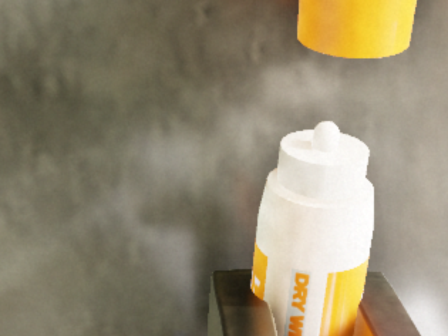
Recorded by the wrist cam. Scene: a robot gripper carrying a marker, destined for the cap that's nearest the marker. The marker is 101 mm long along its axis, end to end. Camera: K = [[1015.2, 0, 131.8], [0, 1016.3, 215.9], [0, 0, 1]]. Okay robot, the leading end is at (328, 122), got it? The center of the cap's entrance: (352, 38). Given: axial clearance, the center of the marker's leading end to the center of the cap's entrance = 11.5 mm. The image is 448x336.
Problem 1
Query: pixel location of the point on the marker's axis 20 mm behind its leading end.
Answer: (311, 243)

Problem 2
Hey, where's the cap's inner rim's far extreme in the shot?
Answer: (354, 22)

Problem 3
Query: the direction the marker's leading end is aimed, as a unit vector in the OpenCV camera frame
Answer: [0.03, -0.88, -0.47]

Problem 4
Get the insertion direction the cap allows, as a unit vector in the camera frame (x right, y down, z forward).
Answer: [0.00, -0.87, -0.50]

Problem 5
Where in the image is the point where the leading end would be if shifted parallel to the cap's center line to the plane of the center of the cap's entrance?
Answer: (335, 45)

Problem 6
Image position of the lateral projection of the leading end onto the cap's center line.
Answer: (344, 114)

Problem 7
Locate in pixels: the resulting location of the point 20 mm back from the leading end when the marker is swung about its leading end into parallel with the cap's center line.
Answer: (315, 241)

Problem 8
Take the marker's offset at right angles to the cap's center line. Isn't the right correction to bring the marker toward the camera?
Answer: No

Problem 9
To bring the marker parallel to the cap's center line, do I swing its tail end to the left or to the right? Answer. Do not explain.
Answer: right

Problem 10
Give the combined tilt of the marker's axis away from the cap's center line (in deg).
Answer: 3
